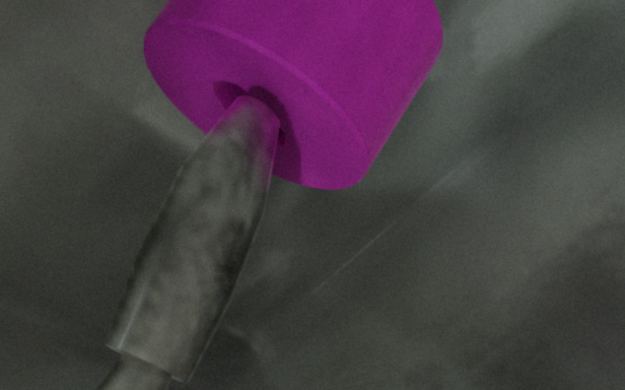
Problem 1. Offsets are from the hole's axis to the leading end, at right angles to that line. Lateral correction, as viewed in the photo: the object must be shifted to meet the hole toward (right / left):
Left
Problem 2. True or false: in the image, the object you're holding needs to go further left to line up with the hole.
True
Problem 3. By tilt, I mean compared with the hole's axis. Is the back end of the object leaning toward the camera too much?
Yes
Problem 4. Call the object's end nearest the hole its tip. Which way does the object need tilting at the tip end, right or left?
Right
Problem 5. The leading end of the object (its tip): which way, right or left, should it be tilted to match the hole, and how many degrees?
Right, 9°
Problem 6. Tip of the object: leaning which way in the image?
Left
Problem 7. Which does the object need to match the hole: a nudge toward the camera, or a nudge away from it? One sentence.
It needs a nudge away from the camera.
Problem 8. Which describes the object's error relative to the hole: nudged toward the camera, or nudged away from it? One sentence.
It's nudged toward the camera.
